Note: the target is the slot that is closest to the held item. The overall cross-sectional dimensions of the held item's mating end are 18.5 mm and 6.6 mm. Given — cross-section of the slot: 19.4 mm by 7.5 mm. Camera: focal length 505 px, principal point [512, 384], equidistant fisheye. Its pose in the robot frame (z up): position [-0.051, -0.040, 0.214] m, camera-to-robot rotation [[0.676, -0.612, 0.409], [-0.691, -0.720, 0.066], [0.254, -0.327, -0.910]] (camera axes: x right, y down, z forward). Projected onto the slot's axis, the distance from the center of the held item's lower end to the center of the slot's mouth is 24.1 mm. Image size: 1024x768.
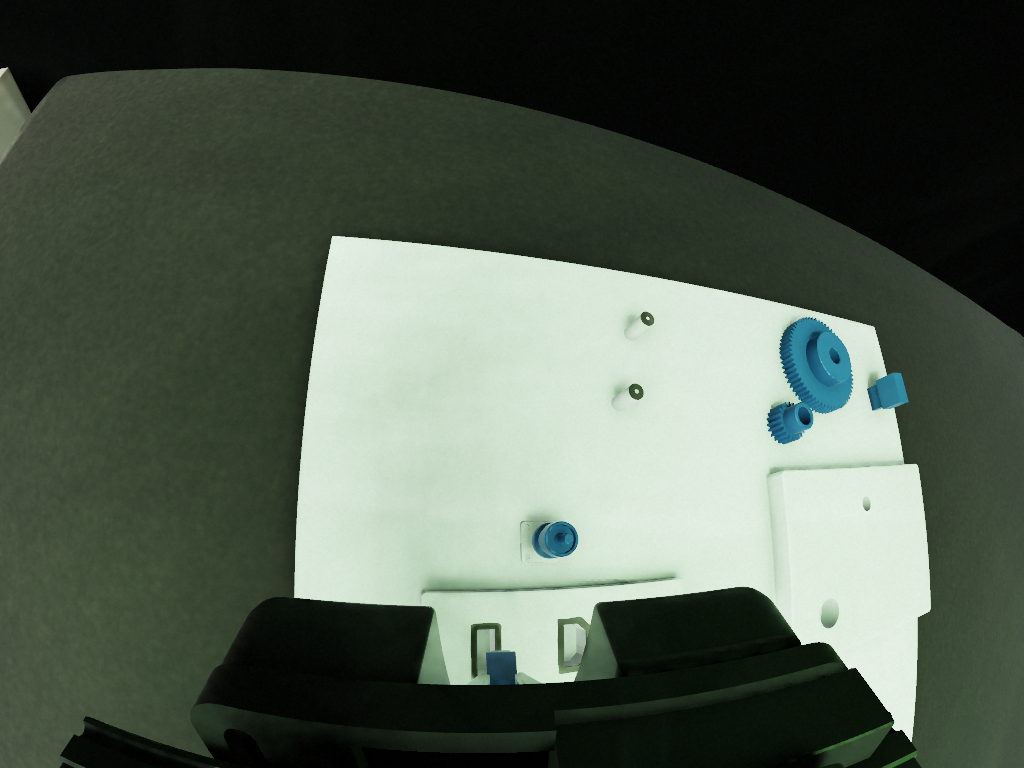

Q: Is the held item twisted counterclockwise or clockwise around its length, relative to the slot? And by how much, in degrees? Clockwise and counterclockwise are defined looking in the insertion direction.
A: 1° counterclockwise
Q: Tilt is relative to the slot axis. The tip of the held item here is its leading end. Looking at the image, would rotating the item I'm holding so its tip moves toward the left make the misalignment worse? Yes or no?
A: No
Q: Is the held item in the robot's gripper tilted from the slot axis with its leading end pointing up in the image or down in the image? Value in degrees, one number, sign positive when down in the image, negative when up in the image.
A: 0
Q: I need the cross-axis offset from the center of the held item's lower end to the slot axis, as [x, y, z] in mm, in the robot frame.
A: [2.7, 2.7, 0.0]
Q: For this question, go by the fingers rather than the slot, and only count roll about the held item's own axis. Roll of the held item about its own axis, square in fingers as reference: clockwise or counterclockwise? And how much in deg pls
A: 1° counterclockwise
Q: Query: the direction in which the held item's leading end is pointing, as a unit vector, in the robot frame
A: [0.16, -0.15, -0.98]
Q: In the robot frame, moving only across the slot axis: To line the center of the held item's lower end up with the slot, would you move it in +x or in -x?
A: +x
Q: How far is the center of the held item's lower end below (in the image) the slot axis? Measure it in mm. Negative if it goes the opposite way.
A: 4
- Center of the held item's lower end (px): [501, 675]
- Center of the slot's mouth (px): [486, 652]
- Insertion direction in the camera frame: [-0.25, 0.33, 0.91]
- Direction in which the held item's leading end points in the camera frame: [-0.04, 0.33, 0.94]
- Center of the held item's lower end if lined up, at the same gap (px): [500, 665]
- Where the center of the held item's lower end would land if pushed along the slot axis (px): [486, 662]
